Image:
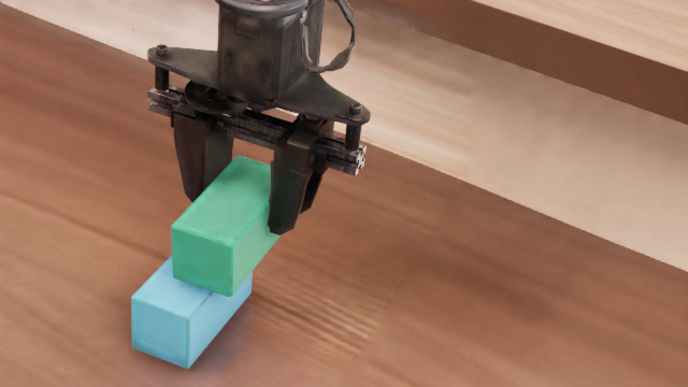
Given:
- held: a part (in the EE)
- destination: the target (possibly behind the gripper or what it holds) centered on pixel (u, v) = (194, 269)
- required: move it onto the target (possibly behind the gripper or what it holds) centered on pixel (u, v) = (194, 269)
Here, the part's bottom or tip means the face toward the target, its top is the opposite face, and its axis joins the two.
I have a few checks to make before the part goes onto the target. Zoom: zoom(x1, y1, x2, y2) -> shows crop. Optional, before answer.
zoom(90, 20, 450, 380)
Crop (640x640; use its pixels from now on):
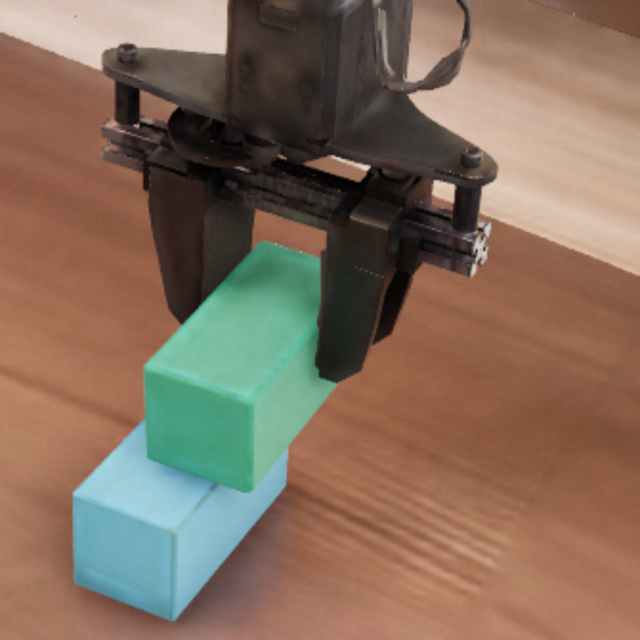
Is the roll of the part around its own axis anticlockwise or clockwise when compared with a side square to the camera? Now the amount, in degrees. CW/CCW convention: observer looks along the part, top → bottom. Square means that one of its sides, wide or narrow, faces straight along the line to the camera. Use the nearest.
clockwise, 27.4°
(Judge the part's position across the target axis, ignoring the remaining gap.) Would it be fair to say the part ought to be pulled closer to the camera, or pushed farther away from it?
pulled
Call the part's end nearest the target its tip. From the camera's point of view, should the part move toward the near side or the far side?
Toward the near side.
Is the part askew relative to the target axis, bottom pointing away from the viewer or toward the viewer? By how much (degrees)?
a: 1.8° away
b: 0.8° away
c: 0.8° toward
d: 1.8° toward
a
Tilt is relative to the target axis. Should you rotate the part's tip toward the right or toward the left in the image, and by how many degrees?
Toward the left, 1.8°
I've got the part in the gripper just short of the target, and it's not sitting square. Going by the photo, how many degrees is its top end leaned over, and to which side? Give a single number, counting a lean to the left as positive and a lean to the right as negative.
1.8°
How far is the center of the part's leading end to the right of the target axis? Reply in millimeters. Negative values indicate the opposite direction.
+17
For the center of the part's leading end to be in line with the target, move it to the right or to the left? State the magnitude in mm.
left, 17 mm
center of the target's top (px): [185, 444]
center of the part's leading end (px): [255, 408]
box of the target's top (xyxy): [68, 363, 294, 533]
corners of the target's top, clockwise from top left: [193, 363], [294, 398], [176, 533], [68, 493]
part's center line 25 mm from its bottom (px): [256, 328]
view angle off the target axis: 51.8°
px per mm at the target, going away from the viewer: 2.5
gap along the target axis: 3 mm
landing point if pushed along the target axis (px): [255, 417]
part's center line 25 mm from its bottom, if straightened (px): [259, 326]
